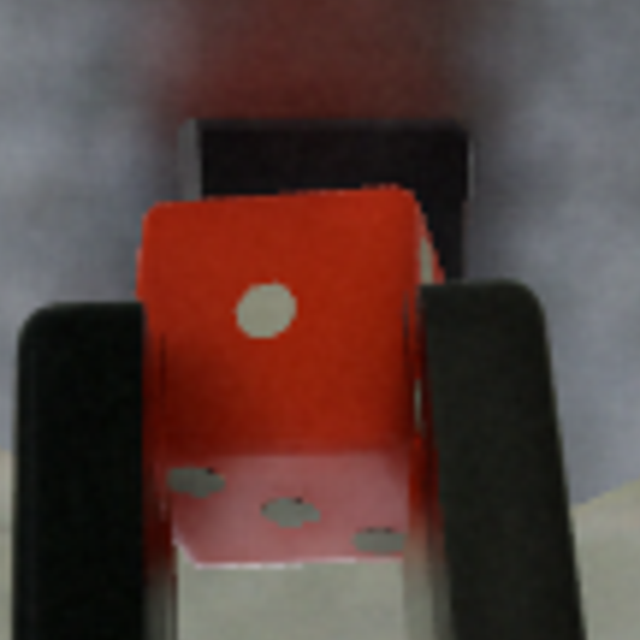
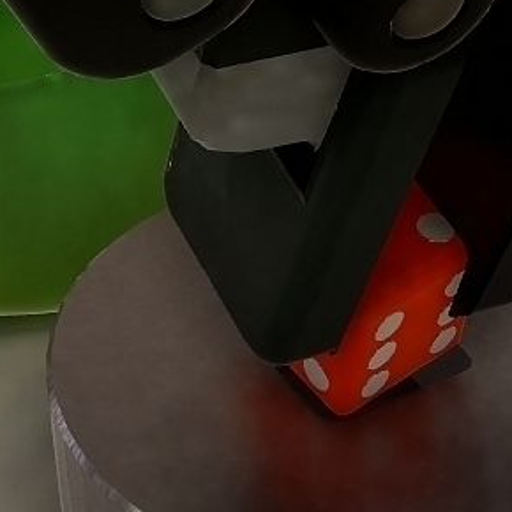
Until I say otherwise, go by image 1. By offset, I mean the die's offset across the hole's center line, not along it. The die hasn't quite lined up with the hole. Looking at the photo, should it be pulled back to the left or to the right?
It should be pulled back to the right.
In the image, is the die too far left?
Yes
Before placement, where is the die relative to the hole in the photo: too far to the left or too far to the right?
It's too far to the left.
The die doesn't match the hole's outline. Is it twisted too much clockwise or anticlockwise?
anticlockwise
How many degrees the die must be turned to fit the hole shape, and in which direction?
10° clockwise
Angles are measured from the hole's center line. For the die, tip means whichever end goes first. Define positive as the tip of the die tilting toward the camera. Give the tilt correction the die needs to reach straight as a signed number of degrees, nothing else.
-15
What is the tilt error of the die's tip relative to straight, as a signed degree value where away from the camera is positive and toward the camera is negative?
-15°
